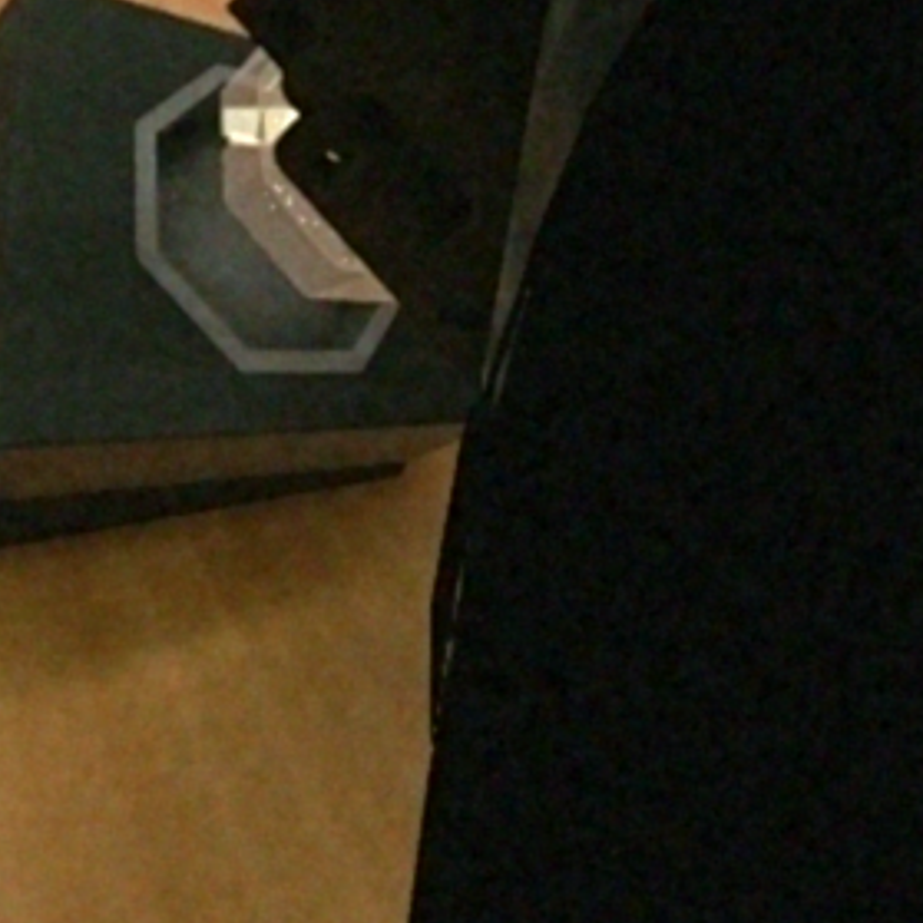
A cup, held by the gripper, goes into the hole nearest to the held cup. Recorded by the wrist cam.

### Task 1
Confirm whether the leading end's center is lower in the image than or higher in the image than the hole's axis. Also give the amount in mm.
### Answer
higher, 0.3 mm
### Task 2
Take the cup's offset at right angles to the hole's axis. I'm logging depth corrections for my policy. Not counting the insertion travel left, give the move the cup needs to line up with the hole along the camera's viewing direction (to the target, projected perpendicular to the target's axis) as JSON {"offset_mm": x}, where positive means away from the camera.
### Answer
{"offset_mm": -5.1}
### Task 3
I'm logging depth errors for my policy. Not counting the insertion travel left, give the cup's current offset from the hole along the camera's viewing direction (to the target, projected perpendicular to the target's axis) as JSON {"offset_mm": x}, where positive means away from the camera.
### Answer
{"offset_mm": 5.1}
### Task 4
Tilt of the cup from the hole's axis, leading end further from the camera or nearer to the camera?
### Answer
further
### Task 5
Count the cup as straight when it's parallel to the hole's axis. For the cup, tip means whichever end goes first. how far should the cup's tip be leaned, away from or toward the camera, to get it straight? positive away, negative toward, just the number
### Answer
-5°
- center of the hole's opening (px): x=285, y=209
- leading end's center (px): x=339, y=166
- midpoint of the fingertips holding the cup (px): x=569, y=3
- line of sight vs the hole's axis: 44 deg
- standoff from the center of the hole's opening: 17.6 mm
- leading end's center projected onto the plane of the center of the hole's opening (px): x=296, y=199
